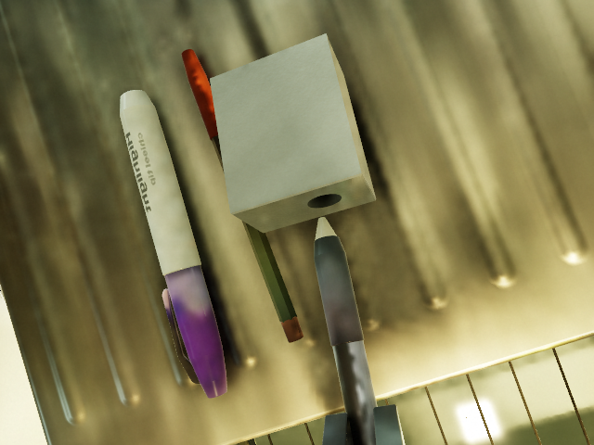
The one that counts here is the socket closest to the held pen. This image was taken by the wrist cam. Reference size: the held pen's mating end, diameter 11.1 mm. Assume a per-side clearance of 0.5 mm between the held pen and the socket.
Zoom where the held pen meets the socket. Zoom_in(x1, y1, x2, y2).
zoom_in(250, 180, 410, 340)
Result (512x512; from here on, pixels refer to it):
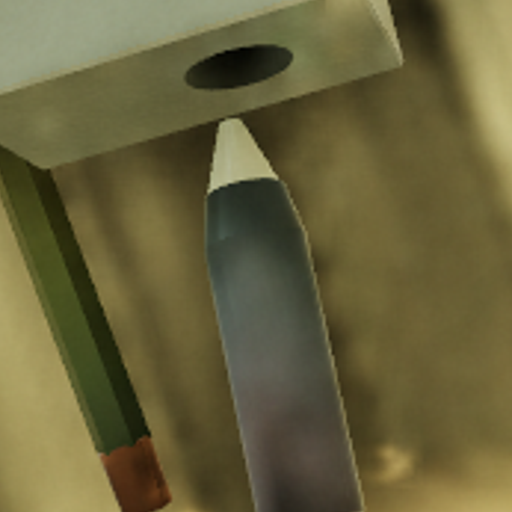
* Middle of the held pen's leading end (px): (229, 121)
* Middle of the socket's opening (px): (238, 68)
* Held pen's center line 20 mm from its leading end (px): (266, 296)
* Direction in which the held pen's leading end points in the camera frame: [-0.18, -0.94, 0.30]
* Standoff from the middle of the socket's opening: 0.39 cm
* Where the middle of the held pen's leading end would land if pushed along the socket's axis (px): (222, 89)
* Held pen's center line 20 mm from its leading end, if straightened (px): (267, 295)
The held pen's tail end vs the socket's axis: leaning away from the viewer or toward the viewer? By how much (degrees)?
Away, 1°
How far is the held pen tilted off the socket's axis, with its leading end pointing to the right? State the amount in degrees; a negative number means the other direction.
1
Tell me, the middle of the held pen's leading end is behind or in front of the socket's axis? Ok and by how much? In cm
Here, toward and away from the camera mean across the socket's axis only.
Behind, 0.54 cm
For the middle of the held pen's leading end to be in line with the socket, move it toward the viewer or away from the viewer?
Toward
